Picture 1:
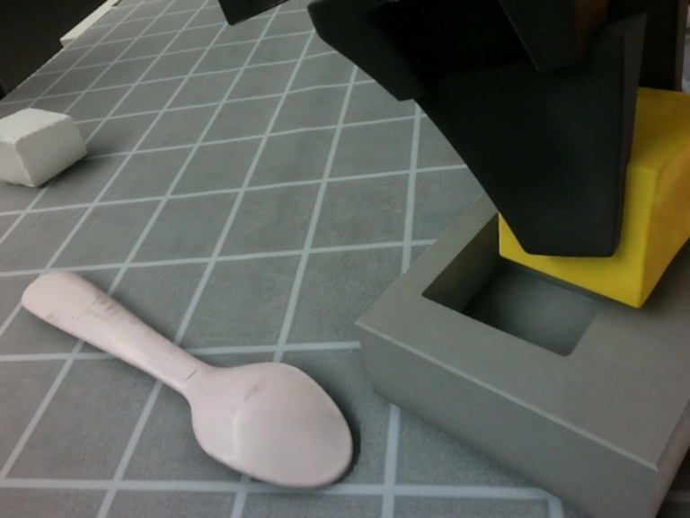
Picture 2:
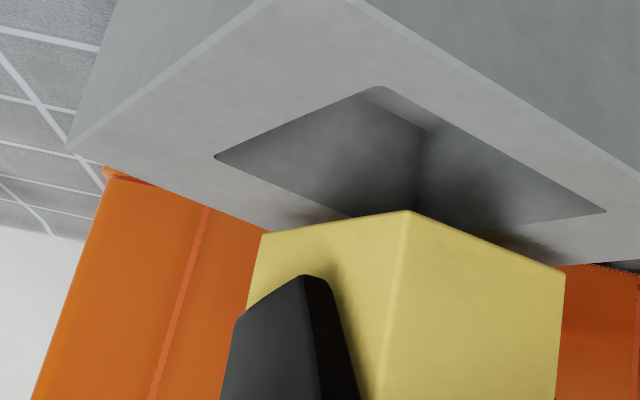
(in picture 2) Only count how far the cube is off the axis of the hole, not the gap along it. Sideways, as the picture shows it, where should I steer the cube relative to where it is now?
Further left
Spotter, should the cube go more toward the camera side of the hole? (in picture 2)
Yes
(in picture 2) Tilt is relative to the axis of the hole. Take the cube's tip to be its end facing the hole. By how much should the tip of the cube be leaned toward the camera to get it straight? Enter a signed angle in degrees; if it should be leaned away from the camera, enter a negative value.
-3°
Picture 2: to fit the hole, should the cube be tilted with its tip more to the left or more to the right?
right
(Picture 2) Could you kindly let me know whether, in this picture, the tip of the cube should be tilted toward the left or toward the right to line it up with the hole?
The tip should be tilted toward the right.
